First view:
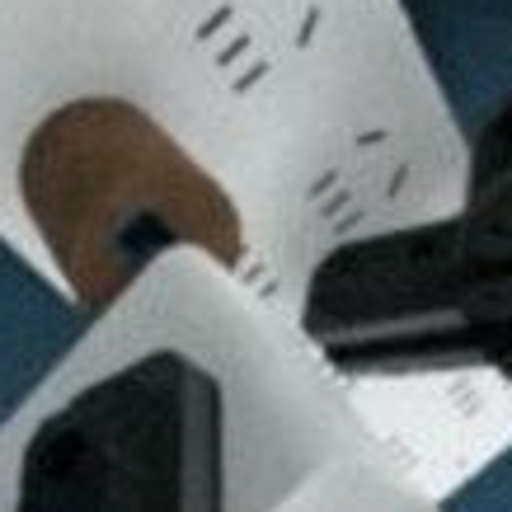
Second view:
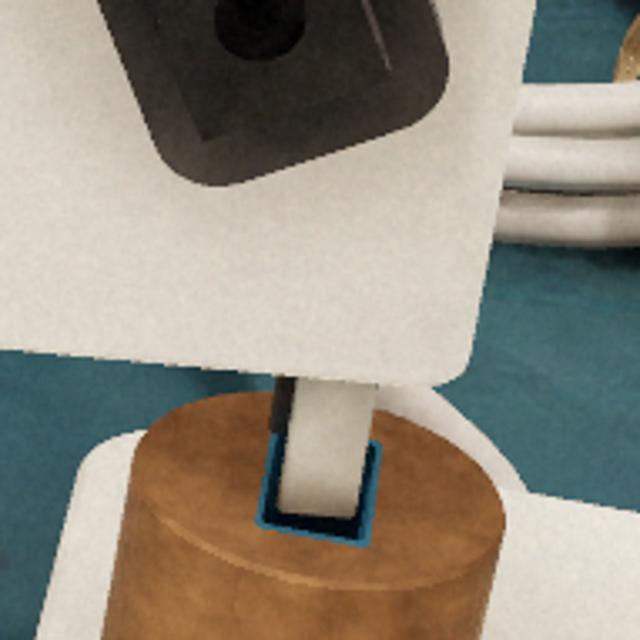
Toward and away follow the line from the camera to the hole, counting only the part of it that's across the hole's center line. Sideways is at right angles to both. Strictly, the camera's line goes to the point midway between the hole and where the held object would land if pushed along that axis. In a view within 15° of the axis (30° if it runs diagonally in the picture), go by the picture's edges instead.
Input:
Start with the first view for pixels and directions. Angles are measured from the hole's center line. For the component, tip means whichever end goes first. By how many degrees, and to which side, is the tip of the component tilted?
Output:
2° to the right

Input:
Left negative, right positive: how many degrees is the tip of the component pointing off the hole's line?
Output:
2°

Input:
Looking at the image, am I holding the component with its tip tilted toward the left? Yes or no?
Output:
No

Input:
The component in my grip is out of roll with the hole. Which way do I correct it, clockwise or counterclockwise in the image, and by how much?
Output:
Clockwise, by 8°.

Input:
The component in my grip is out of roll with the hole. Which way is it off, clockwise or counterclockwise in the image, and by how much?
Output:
Counterclockwise, by 8°.

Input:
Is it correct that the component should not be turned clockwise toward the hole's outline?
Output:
No

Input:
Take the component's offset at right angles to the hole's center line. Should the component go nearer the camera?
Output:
Yes
